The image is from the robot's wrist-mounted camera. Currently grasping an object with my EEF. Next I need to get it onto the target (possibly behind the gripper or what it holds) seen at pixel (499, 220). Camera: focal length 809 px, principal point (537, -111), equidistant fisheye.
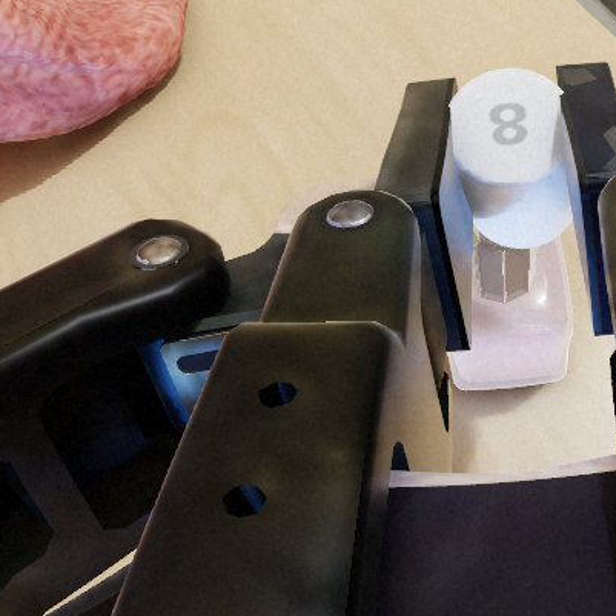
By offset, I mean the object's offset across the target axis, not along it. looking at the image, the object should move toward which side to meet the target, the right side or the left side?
the left side
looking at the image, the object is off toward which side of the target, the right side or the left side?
the right side
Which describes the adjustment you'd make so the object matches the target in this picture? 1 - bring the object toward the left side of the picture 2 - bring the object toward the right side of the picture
1
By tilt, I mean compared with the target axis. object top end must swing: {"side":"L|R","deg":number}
{"side":"R","deg":4}
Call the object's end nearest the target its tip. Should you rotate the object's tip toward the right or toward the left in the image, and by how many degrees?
Toward the left, 4°
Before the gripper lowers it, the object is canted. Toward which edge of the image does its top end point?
Left
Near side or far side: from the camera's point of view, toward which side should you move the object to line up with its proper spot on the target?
Far side
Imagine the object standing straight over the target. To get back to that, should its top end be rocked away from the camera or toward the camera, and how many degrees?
Away from the camera, 9 degrees.
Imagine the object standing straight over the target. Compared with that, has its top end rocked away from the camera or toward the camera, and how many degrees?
Toward the camera, 9 degrees.
